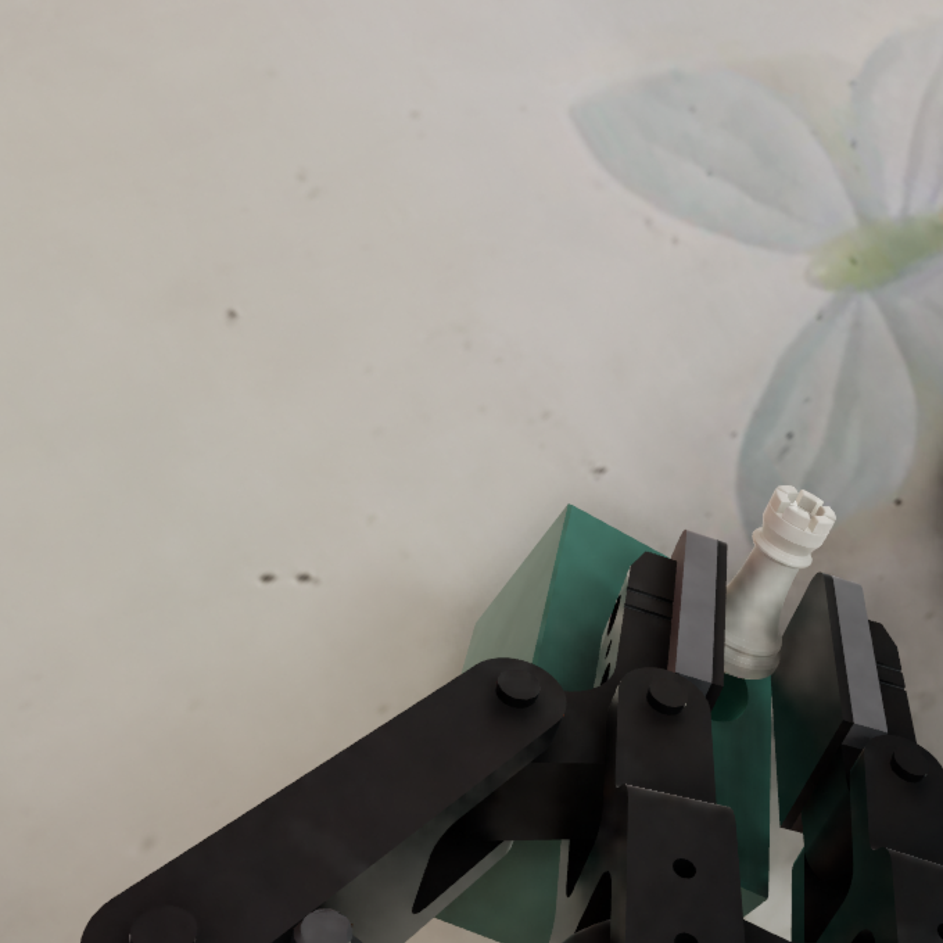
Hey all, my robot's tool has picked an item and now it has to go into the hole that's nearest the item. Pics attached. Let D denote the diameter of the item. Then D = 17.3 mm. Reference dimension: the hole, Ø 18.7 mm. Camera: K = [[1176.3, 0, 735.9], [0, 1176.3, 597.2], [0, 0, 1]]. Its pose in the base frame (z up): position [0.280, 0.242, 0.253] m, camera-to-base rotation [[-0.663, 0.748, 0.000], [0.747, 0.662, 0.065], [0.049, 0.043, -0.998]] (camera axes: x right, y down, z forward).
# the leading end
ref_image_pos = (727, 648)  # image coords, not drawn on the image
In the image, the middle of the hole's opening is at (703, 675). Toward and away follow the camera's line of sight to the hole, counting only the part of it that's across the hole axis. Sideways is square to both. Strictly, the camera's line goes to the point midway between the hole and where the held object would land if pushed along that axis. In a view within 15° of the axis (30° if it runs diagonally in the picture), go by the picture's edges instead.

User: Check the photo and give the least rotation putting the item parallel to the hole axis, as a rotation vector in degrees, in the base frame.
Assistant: [-8, 9, -11]

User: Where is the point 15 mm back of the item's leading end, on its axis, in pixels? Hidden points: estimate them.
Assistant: (767, 575)

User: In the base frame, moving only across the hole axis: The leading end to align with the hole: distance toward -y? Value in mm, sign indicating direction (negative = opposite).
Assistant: -0.7

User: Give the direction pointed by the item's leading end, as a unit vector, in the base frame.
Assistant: [0.88, 0.23, -0.42]

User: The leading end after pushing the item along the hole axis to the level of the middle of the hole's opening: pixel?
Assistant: (694, 680)

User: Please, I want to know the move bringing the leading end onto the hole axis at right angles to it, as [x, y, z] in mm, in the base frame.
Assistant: [-1.5, 0.7, -2.2]

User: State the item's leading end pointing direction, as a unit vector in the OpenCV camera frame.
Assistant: [-0.43, 0.79, 0.44]

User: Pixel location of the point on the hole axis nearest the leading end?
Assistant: (735, 643)

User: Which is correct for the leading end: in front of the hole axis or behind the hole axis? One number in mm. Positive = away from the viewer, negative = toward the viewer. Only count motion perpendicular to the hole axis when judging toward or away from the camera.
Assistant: -2.7

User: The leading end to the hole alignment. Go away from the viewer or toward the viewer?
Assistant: Away

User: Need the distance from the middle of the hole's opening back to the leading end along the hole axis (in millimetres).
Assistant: 9.6 mm
